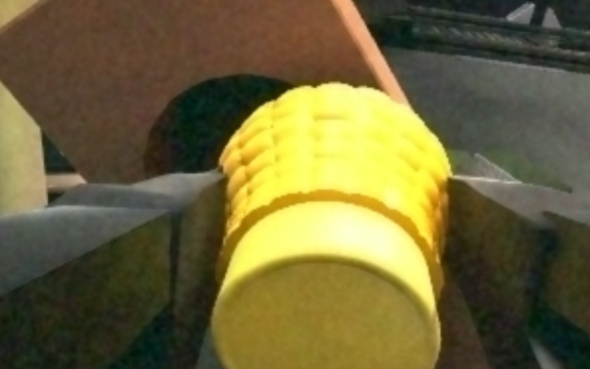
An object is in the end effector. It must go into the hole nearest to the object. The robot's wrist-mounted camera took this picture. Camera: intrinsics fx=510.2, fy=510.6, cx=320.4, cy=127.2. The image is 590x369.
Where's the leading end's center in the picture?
(334, 183)

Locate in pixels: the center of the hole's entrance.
(251, 178)

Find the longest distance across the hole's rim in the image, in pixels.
217 px

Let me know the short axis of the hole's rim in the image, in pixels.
190 px

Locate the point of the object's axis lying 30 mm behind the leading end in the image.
(326, 305)

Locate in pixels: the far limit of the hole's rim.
(237, 265)

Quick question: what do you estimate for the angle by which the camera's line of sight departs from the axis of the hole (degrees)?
30°

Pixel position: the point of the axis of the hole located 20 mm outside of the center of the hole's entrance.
(229, 241)

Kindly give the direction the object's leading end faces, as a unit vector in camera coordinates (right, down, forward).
[0.06, -0.40, 0.91]

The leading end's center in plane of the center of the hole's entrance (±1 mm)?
No

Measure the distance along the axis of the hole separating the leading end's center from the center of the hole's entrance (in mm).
5 mm

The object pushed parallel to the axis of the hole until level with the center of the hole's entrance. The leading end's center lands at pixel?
(335, 169)

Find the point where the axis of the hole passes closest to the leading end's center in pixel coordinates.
(246, 192)

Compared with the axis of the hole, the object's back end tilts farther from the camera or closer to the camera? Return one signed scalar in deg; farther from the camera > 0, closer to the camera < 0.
1

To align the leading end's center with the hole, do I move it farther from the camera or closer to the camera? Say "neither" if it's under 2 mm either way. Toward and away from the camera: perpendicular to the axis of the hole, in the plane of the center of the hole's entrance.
Farther

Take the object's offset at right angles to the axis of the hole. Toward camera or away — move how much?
5 mm away from the camera.
